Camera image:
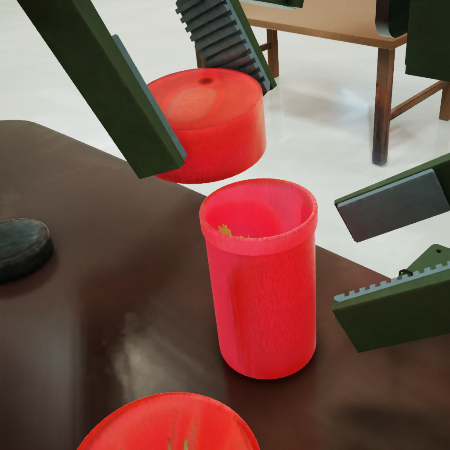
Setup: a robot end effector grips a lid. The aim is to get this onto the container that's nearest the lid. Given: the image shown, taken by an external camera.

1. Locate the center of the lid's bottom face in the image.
[203, 146]

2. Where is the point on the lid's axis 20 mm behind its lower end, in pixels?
[196, 101]

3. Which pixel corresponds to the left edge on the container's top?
[198, 212]

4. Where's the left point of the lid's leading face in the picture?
[140, 153]

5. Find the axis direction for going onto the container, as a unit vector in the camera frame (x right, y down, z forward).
[0.09, 0.83, 0.55]

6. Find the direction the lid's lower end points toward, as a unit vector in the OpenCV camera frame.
[0.10, 0.76, 0.64]

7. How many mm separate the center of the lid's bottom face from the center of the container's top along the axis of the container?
22.1 mm

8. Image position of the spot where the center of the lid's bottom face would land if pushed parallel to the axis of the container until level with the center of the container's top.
[209, 193]

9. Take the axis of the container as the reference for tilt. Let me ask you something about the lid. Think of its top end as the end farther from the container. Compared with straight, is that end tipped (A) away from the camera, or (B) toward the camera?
B

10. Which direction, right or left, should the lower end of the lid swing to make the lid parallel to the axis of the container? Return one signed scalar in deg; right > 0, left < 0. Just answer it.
-1

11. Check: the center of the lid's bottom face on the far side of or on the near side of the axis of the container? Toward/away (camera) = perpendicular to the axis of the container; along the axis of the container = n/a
Far side

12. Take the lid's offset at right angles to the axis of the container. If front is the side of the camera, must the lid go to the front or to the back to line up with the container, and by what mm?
To the front, 14.1 mm.
